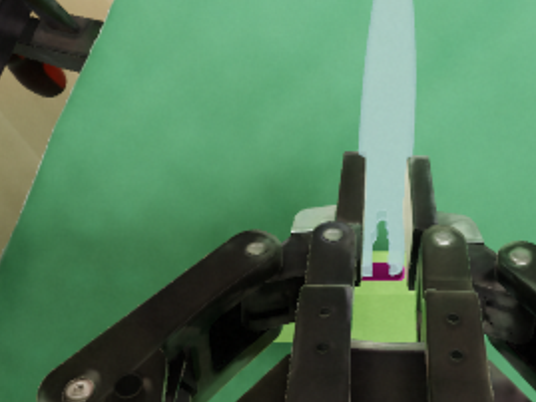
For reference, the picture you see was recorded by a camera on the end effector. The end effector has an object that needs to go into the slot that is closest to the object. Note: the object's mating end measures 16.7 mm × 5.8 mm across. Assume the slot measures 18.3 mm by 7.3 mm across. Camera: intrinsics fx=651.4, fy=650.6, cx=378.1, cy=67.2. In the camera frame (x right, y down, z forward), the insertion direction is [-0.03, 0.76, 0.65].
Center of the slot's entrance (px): (378, 271)
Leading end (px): (379, 269)
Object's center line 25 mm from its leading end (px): (382, 217)
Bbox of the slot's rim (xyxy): [354, 262, 403, 280]
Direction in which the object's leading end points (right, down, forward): [-0.03, 0.85, 0.52]
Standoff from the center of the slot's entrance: 11 mm
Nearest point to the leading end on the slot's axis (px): (379, 254)
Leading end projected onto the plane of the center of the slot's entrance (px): (378, 286)
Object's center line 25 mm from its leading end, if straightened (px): (382, 226)
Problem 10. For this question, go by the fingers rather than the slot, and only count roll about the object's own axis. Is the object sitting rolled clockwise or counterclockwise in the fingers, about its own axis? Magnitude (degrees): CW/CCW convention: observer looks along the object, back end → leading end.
7° counterclockwise
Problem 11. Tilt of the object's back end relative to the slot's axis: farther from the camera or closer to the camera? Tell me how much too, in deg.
9° farther
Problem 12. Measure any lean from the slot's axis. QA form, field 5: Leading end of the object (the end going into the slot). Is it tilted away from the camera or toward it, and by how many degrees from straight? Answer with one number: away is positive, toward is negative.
-9°
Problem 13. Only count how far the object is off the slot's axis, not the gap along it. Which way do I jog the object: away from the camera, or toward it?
away
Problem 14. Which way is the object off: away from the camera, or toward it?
toward
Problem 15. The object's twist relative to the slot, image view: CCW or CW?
CCW
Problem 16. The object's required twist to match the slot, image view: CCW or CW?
CW
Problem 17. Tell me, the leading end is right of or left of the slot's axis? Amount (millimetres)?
0 mm
